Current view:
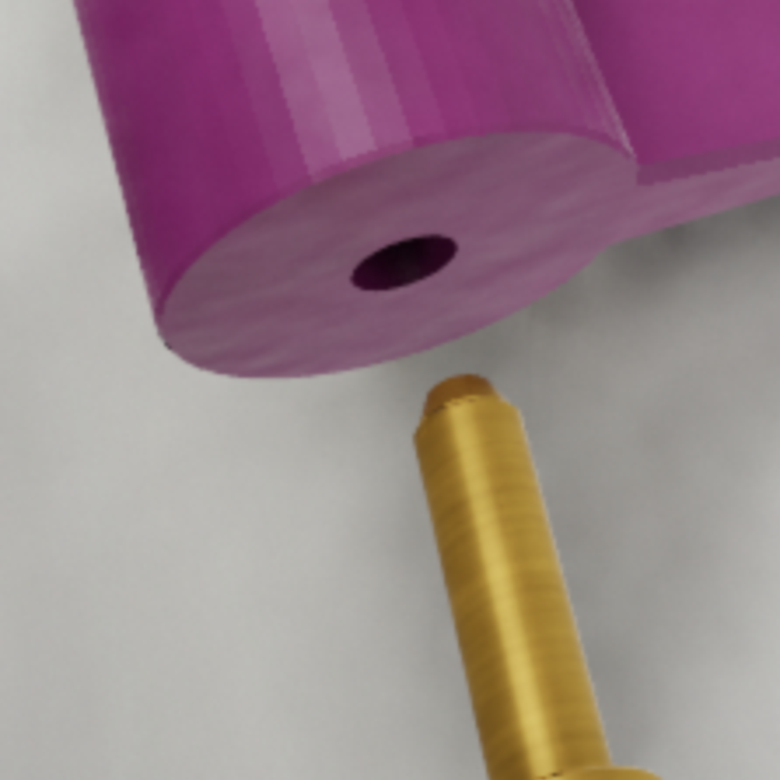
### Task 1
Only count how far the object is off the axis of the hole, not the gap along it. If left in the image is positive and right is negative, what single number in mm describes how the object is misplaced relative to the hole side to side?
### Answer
-1 mm

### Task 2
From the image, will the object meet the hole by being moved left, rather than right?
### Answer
Yes

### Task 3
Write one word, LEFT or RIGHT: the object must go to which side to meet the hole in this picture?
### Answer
LEFT

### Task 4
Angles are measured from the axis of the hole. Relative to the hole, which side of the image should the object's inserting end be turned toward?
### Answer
Left

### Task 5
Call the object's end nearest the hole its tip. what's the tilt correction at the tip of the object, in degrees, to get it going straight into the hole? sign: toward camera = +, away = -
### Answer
+9.9°

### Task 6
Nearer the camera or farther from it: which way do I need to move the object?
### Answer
Farther from it.
